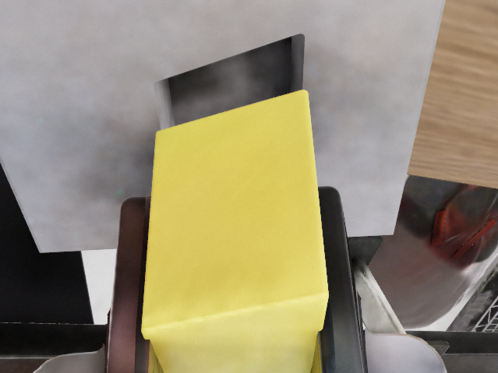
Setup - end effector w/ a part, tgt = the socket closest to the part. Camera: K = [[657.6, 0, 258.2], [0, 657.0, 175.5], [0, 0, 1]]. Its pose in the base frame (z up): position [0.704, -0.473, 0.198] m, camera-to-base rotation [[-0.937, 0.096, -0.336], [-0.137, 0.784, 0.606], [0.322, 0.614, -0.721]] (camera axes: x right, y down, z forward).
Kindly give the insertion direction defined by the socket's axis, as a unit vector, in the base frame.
[-0.25, -0.16, -0.96]
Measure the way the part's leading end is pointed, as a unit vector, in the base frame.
[-0.23, -0.27, -0.93]
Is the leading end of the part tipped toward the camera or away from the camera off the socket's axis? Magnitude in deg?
7° toward
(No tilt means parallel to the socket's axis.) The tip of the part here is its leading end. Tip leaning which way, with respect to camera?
Toward the camera.
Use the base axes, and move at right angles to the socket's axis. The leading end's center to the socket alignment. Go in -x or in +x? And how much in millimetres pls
0 mm
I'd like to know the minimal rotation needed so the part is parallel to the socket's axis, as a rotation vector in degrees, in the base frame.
[7, 1, -2]
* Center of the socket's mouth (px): [231, 137]
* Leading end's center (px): [233, 175]
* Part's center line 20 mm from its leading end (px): [236, 266]
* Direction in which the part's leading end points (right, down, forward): [-0.05, -0.81, 0.58]
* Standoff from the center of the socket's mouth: 10 mm
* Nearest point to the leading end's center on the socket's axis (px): [232, 174]
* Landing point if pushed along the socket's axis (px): [232, 138]
